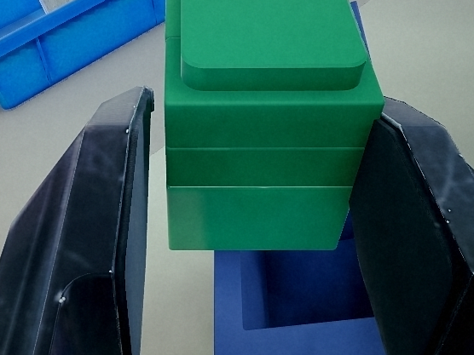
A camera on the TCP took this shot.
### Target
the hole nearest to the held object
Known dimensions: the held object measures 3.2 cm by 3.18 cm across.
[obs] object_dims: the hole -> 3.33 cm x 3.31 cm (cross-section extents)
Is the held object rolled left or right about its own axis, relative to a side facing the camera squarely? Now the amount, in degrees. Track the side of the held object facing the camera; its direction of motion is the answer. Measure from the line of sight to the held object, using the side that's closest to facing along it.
Right, 10°
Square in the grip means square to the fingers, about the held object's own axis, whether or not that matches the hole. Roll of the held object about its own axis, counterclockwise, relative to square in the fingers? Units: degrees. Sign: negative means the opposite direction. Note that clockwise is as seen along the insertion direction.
1
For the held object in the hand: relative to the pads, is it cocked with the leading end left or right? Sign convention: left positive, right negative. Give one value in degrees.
0
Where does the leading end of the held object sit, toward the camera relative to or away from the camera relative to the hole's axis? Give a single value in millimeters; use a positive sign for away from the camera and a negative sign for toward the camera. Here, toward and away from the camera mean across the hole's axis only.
2.1
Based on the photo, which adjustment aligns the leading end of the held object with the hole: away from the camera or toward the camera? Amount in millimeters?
Toward, 2.1 mm
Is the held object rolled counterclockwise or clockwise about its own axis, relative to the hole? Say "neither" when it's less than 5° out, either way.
neither
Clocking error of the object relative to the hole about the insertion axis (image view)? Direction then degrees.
CCW 3 deg
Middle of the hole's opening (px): [305, 256]
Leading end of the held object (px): [245, 184]
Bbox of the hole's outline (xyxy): [238, 188, 388, 330]
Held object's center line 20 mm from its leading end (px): [254, 116]
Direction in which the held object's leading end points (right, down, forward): [0.00, 0.71, 0.71]
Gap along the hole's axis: 34.8 mm
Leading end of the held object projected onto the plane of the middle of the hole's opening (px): [287, 257]
